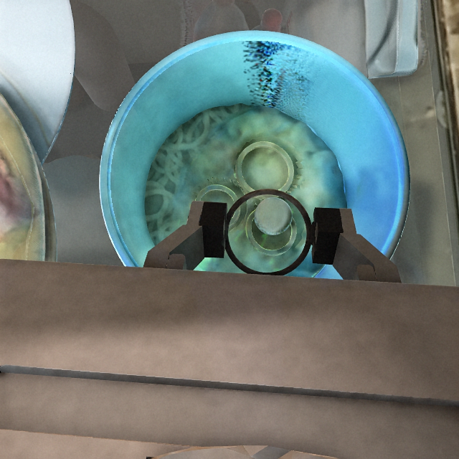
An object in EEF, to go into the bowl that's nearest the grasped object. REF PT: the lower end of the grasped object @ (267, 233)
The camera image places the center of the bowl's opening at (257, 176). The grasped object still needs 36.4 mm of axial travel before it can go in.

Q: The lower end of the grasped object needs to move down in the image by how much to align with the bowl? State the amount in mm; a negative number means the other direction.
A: -34.1

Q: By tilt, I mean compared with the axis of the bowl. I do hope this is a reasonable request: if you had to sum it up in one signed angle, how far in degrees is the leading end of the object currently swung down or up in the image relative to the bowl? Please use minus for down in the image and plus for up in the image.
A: +9°

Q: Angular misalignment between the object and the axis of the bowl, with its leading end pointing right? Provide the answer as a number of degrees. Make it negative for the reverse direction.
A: 6

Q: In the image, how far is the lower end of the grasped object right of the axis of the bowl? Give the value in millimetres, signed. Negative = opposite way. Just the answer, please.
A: 0.0

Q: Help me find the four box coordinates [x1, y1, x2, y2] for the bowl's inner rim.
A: [108, 38, 402, 326]

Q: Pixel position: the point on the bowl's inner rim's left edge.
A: (107, 175)

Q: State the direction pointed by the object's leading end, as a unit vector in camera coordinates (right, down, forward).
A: [0.07, -0.04, 1.00]

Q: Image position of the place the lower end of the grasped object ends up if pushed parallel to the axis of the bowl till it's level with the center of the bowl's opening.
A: (257, 240)

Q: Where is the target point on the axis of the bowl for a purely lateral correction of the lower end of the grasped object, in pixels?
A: (266, 157)
